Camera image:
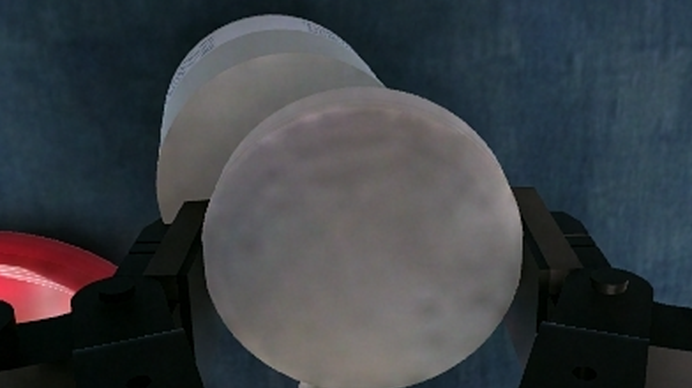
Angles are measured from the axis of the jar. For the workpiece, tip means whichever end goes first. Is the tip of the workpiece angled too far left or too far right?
Too far right

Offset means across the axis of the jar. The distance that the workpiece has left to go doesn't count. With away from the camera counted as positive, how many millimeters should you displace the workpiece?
-8.0 mm

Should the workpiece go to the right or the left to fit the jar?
It should go to the left.

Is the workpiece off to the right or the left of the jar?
It's off to the right.
